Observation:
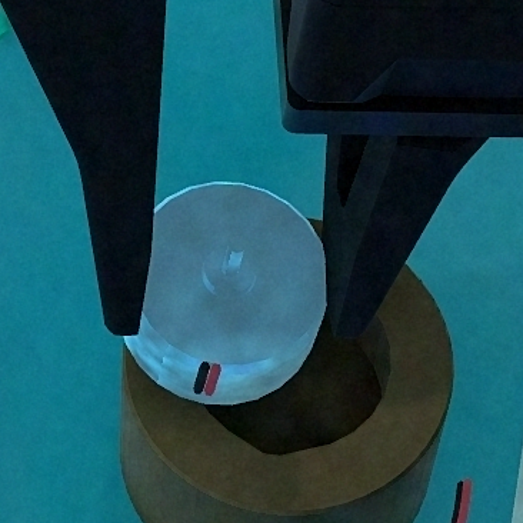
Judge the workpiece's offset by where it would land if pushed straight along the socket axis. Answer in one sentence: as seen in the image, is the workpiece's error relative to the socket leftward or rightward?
Its error is leftward.
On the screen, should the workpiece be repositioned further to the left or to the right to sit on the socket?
It should be repositioned further to the right.
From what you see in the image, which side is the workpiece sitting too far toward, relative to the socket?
The left
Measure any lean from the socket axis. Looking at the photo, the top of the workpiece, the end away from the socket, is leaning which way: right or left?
right
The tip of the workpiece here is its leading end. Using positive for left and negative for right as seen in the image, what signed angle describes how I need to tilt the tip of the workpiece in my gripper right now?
-4.0°
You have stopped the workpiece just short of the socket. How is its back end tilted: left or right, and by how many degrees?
Right, 4.0°
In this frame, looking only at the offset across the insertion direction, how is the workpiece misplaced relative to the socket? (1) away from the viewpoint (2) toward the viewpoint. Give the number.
1
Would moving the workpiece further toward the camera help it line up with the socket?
Yes
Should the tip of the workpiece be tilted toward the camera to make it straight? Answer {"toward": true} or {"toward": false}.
{"toward": true}
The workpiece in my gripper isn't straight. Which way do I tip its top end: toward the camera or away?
Away from the camera.
